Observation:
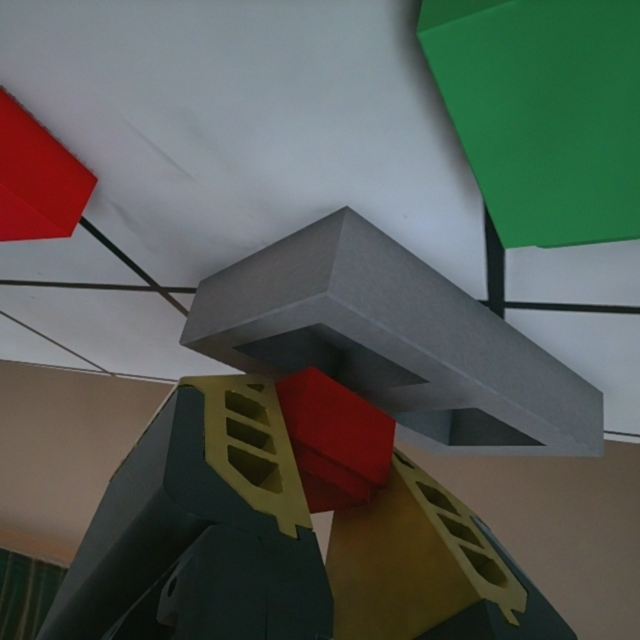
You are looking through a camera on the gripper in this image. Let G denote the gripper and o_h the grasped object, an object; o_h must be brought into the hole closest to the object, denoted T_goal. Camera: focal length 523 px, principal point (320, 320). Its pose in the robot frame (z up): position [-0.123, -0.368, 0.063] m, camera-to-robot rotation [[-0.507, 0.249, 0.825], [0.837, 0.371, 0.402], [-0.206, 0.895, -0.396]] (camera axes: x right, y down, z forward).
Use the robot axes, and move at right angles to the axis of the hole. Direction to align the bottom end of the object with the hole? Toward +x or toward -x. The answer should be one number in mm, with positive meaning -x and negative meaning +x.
16.5
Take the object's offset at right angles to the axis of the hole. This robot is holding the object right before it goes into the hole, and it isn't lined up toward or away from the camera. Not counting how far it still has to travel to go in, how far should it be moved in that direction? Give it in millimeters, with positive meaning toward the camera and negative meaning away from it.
+18.5 mm
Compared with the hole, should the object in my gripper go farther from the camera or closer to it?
It should go closer to the camera.
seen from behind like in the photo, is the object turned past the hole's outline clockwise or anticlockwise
anticlockwise
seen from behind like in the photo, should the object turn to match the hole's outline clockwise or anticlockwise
clockwise
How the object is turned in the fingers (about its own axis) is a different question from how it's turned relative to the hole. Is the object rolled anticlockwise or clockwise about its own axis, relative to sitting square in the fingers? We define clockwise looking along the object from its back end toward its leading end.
clockwise
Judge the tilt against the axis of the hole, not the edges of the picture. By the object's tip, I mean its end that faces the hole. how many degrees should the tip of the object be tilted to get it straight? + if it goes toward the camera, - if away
+13°
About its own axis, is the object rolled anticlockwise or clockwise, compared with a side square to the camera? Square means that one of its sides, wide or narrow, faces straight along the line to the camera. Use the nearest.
clockwise
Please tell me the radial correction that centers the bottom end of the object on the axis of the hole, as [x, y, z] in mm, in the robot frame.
[-16.5, -8.4, 0.0]
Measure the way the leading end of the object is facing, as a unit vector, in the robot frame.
[0.20, 0.11, -0.97]
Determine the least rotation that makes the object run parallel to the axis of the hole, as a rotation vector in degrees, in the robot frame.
[-6, 11, 0]
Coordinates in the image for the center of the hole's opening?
(328, 364)
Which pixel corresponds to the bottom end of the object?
(317, 408)
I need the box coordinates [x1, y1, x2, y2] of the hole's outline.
[230, 322, 431, 394]
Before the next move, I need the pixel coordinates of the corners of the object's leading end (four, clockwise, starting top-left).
(241, 397), (311, 365), (397, 420), (321, 442)
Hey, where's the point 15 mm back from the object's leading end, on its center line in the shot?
(306, 458)
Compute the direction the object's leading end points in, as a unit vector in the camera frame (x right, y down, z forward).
[0.19, -0.78, 0.59]
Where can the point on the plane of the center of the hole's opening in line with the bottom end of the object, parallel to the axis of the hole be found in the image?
(322, 384)
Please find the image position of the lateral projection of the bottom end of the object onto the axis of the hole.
(322, 391)
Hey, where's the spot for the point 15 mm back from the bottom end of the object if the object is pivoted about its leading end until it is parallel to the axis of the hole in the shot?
(305, 462)
